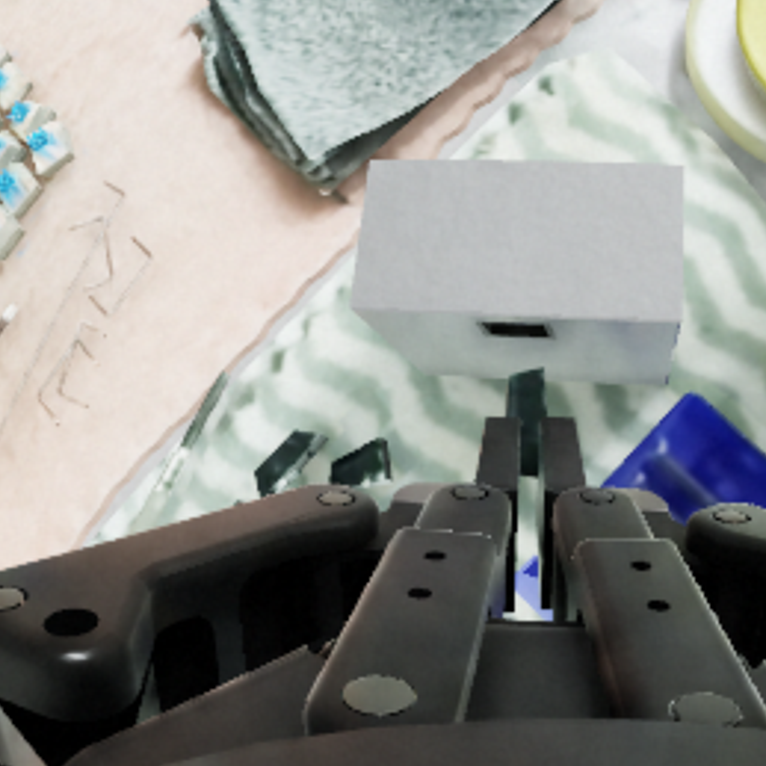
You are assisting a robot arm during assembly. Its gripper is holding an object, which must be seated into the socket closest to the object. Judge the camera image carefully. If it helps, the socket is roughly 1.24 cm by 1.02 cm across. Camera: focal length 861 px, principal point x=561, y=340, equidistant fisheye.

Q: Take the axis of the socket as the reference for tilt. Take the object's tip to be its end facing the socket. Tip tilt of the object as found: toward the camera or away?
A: As found, the tip is tilted 14° away from the camera.
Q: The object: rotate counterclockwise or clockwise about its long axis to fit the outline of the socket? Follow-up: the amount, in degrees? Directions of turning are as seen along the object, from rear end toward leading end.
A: Can't tell exactly from this view: probably between 7 degrees counterclockwise and 40 degrees counterclockwise. A closer look or another angle would help.
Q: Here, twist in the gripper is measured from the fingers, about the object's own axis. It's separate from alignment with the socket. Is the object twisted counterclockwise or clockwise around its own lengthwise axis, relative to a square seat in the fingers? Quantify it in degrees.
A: Hard to tell from this view: somewhere between 26 degrees clockwise and 7 degrees counterclockwise. I'd look again from closer, or from another side.
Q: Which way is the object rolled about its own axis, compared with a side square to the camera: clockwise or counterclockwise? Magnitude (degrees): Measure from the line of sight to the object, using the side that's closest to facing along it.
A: Can't tell exactly from this view: somewhere between 26 degrees clockwise and 7 degrees counterclockwise. I'd look again from closer, or from another side.
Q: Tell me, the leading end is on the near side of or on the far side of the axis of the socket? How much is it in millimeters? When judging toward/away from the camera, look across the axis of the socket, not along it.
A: Unclear from this view: probably between 4.0 mm to the near side and 7.0 mm to the far side. I'd look again from closer, or from another side.
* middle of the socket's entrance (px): x=516, y=330
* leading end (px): x=531, y=372
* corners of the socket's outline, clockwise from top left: x=481, y=322, x=544, y=324, x=549, y=337, x=489, y=335
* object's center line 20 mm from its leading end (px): x=523, y=468
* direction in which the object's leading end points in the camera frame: [0.06, -0.89, 0.46]
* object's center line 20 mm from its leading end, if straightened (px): x=524, y=473
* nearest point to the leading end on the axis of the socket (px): x=513, y=371
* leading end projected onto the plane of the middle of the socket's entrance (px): x=534, y=330
